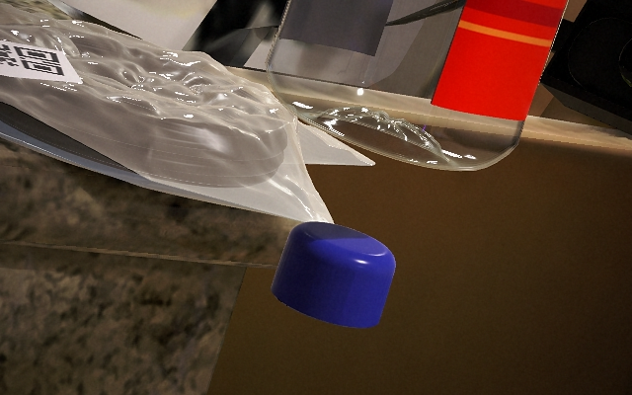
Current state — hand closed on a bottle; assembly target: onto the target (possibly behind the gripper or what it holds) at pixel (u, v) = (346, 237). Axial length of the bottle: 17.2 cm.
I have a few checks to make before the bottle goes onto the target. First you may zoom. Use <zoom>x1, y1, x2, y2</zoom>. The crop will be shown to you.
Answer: <zoom>250, 0, 610, 360</zoom>
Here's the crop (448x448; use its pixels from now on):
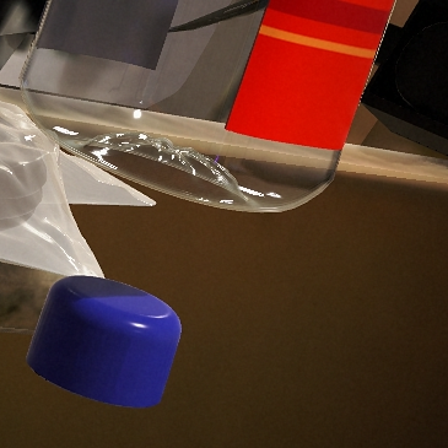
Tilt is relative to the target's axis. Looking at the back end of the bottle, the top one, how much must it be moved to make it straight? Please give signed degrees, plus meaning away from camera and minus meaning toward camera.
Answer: -4.5°
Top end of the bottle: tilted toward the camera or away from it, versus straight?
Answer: Away
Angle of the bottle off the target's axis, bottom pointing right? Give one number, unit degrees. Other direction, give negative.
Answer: -0.9
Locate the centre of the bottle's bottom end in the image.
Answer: [161, 176]
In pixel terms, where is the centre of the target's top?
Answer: [120, 295]
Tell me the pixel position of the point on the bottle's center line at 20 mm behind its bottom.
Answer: [190, 89]
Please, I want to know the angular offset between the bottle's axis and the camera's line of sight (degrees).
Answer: 82.2
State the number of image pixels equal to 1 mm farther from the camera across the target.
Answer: 1.2
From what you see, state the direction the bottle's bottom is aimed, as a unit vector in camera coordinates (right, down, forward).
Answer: [-0.32, 0.93, 0.17]
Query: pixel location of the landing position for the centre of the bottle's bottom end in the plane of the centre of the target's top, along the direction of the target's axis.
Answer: [122, 295]
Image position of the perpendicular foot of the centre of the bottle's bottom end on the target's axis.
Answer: [159, 176]
